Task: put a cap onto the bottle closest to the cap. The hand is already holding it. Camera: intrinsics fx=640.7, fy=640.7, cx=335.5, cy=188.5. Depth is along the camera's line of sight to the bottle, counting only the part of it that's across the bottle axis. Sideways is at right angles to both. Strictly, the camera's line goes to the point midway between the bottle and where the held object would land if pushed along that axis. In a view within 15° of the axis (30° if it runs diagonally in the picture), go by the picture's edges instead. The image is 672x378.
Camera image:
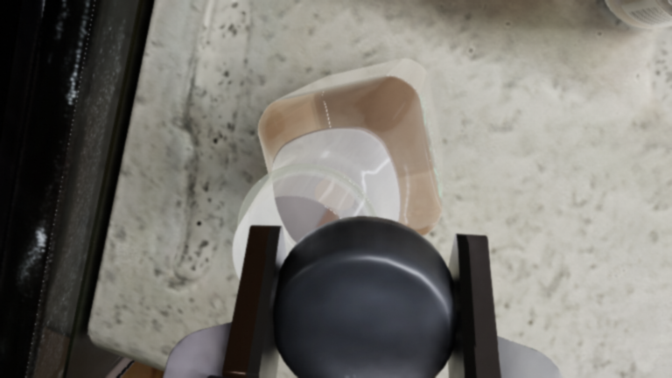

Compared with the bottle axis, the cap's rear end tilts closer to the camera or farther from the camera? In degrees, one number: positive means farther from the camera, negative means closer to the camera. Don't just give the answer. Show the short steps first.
If it were straight, the cap would be seen about 25° from end-on
It's seen about 32° from end-on
Its rear end leans 32 - 25 = 7° farther from the camera, so its leading end points closer to the camera
Final answer: 7

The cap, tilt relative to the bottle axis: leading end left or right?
Left

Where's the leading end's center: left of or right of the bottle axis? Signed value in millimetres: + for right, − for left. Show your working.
Leading end at (364, 292), bottle at (293, 258)
Gap along the axis ≈ 5.2 mm
Pushed straight on, it lands at (367, 283)
Its miss has a component of 77.9 px right
Scale that way ≈ 4.22 px/mm
Offset = 77.9 / 4.22 = 18.5 mm
Final answer: 18.5
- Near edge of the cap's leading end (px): (400, 221)
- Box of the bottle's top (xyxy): [232, 197, 358, 316]
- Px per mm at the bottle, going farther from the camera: 3.9
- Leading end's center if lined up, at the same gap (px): (288, 266)
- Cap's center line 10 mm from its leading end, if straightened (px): (359, 311)
